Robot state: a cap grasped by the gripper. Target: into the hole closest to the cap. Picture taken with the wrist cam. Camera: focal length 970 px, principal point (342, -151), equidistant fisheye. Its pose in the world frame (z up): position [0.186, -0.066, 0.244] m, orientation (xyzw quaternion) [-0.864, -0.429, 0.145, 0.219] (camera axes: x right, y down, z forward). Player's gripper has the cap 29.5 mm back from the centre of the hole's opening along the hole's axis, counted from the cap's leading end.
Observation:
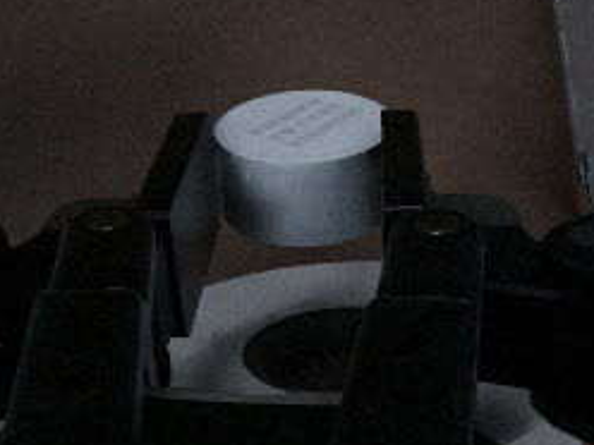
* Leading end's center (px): (309, 203)
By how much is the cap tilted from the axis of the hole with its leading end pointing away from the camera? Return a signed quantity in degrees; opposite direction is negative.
9
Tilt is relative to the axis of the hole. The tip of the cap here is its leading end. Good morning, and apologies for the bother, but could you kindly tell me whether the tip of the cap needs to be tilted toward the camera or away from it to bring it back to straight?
Toward
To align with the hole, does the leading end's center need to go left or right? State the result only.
Right
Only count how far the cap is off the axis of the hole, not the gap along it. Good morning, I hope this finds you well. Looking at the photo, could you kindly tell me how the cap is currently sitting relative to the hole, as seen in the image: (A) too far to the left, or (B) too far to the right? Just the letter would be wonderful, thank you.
A
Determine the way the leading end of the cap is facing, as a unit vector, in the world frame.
[0.64, -0.46, -0.62]
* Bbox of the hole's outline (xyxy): [253, 311, 433, 392]
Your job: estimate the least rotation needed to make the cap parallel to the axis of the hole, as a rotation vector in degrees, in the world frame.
[-5, -8, 1]
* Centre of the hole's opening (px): (343, 348)
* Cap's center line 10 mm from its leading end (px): (305, 151)
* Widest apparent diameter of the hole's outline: 181 px
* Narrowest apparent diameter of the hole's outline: 80 px
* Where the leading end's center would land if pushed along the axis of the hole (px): (319, 351)
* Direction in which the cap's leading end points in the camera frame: [0.05, 0.99, 0.13]
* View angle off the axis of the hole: 62°
